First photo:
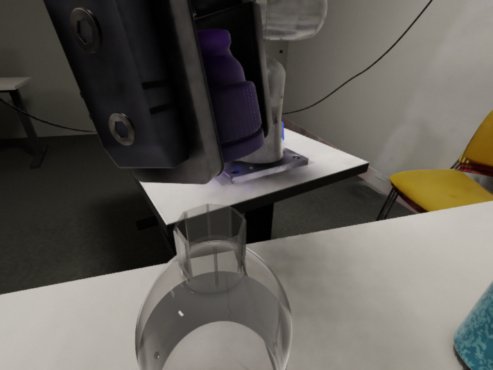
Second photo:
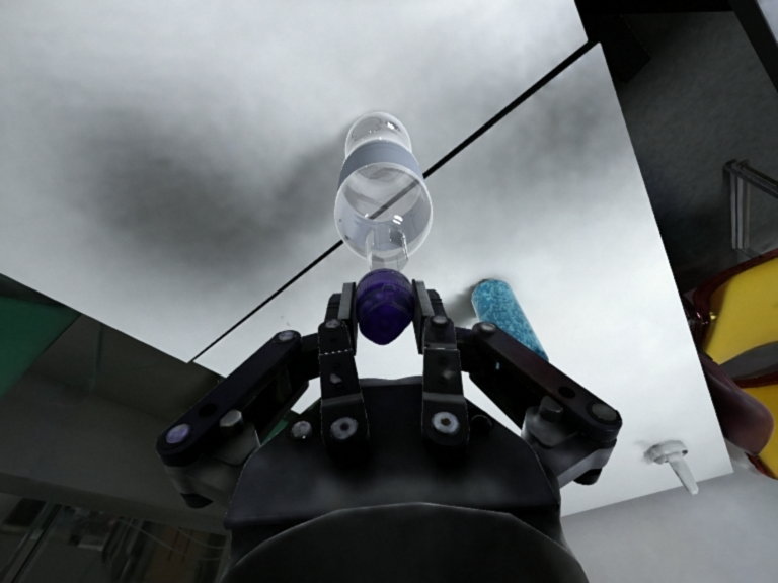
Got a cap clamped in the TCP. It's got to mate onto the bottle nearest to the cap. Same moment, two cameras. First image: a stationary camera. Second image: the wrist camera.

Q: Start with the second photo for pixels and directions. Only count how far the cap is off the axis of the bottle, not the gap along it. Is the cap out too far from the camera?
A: Yes
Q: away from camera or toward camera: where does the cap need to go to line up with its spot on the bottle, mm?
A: toward camera, 3 mm
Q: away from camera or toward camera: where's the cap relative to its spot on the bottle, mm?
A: away from camera, 3 mm
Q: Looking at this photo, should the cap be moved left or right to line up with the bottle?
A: It should be moved right.
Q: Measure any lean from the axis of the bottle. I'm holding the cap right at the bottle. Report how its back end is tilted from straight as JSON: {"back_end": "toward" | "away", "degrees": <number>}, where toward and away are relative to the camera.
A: {"back_end": "toward", "degrees": 11}
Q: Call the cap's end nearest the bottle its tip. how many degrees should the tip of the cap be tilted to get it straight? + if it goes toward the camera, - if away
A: +11°
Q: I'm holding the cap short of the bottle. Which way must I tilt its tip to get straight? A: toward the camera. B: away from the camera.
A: A
